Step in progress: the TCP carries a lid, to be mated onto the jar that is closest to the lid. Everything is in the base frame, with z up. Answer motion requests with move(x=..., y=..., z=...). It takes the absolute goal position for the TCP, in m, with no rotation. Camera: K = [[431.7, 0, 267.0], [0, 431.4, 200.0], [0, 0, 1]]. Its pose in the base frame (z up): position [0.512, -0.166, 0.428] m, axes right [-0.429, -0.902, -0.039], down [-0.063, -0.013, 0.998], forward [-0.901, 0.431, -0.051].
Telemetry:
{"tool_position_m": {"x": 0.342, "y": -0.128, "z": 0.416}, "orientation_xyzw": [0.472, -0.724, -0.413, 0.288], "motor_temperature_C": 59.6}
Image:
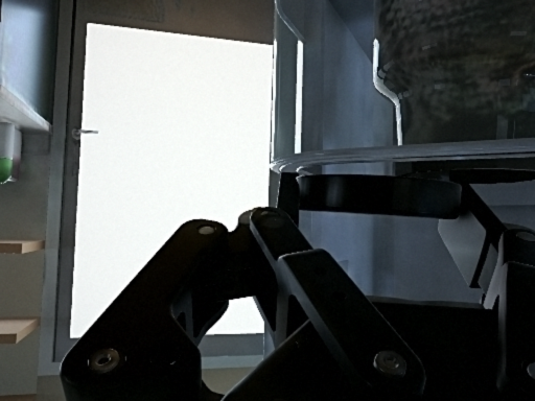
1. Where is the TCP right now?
{"x": 0.342, "y": -0.128, "z": 0.416}
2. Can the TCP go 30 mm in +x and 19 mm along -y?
move(x=0.372, y=-0.147, z=0.416)
